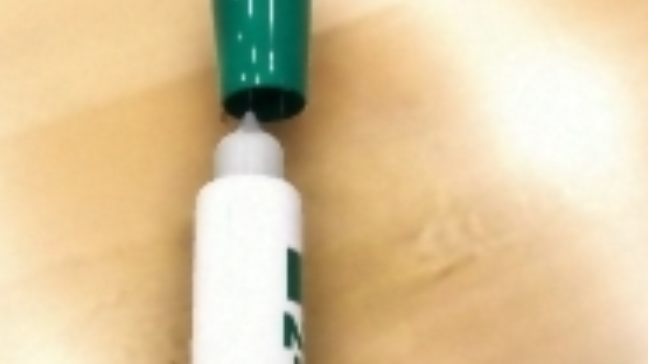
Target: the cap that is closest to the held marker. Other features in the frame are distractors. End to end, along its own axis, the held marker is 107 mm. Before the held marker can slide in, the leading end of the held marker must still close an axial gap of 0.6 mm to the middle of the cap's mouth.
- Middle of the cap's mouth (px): (264, 105)
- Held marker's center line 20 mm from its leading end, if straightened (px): (251, 220)
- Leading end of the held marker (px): (249, 111)
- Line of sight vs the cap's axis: 64°

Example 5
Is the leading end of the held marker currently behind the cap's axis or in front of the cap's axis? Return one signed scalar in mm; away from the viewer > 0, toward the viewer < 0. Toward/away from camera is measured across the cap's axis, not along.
1.5
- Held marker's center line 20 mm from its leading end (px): (248, 219)
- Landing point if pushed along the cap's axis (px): (249, 109)
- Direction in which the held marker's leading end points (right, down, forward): [-0.03, -0.92, 0.40]
